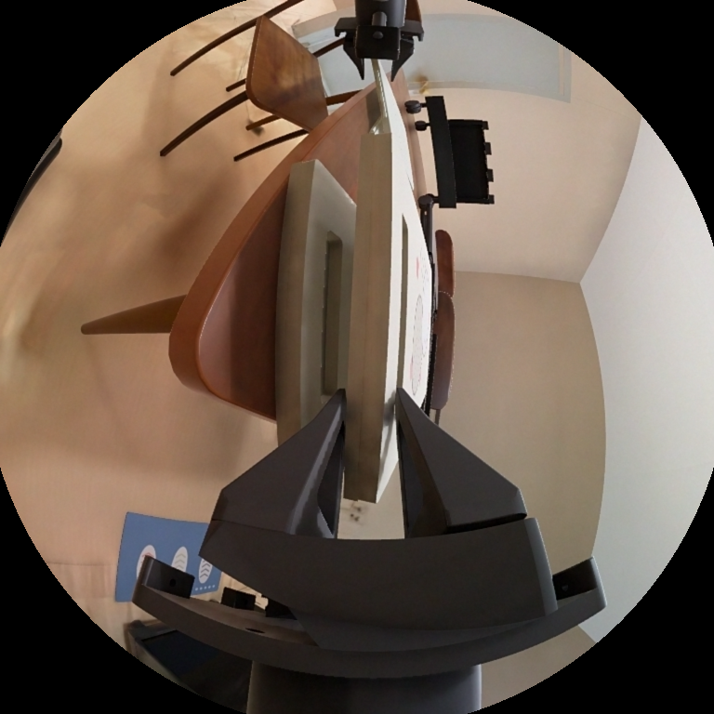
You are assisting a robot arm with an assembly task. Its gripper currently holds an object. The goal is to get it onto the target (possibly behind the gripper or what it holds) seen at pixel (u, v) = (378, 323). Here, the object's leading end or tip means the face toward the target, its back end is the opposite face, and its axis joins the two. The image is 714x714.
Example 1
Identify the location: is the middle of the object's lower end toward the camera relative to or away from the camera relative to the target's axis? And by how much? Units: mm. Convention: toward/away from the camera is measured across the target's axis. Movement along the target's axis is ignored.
Hard to tell from this view: probably between 14.0 mm toward and 2.0 mm away. A closer look or another angle would help.
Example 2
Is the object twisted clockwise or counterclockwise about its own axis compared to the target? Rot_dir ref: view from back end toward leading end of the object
Clockwise
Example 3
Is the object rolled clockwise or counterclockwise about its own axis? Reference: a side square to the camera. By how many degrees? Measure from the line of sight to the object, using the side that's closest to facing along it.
Clockwise, 4 degrees
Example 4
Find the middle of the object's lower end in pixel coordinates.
[404, 324]
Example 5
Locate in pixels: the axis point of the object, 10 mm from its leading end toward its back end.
[415, 325]
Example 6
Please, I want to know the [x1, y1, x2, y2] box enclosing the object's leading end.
[343, 134, 420, 498]
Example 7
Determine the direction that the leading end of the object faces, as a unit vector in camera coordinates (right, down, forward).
[-0.94, -0.07, 0.33]
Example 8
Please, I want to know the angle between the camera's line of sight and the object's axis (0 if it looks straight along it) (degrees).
81 degrees
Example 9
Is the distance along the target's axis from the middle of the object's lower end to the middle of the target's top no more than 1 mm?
No
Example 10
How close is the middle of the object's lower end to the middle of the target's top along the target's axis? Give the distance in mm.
26.8 mm
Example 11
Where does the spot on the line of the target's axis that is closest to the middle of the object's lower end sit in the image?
[405, 324]
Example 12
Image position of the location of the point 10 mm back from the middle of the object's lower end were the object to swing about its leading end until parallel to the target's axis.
[415, 325]
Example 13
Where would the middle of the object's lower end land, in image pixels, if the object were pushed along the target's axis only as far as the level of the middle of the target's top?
[375, 323]
